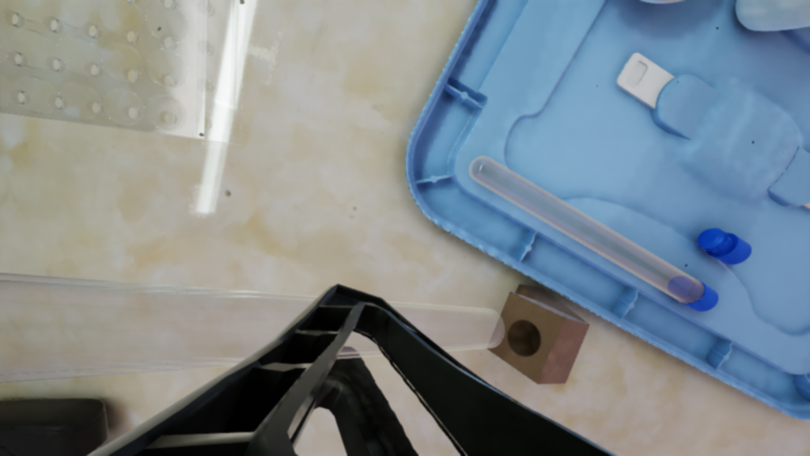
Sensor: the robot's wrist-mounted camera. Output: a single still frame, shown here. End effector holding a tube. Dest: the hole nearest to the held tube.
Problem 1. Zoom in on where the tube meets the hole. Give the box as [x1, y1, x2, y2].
[400, 250, 580, 430]
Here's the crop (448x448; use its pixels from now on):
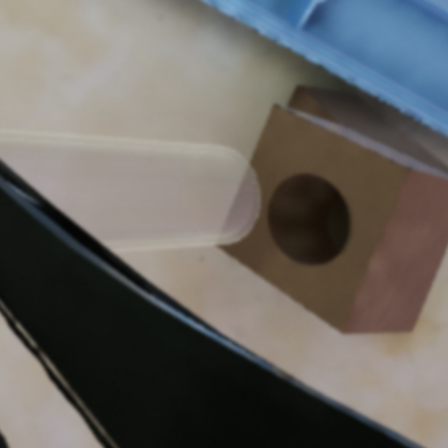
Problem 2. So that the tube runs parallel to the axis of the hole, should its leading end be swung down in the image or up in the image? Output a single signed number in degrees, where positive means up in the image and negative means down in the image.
-5
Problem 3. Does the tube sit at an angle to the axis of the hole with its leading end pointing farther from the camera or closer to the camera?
Farther
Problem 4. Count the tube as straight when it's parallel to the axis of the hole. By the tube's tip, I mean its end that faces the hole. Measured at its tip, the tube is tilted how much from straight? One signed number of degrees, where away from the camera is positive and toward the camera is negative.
+2°
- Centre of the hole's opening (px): [307, 218]
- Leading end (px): [217, 193]
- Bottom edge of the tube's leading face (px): [215, 243]
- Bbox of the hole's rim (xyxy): [267, 173, 350, 265]
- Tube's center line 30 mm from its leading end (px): [99, 193]
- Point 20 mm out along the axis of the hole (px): [247, 209]
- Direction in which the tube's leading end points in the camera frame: [0.71, 0.22, 0.67]
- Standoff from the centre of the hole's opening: 28.0 mm
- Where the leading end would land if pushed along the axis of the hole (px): [303, 208]
